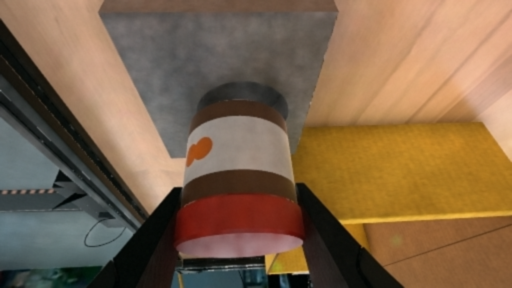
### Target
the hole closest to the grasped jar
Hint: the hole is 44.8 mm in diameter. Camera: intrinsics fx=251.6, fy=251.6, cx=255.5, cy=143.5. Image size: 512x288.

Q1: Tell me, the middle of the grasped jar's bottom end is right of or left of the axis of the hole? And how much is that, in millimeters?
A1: 2.4 mm left
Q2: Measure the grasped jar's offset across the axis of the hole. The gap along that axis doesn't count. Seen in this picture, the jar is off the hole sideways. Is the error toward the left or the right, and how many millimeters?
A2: Toward the left, 2.4 mm
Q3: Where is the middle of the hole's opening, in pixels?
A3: [243, 115]
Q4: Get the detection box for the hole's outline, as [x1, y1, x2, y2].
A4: [196, 81, 288, 141]
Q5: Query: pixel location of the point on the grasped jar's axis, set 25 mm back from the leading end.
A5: [239, 178]
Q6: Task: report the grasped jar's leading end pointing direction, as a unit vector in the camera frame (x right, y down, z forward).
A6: [-0.05, -0.85, 0.53]
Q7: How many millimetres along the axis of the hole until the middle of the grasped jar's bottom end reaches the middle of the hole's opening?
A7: 9.4 mm
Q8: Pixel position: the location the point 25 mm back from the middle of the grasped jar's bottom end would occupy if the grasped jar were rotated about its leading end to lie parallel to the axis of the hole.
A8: [239, 177]
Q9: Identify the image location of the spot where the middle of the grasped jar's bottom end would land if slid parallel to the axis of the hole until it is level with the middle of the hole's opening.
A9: [238, 113]
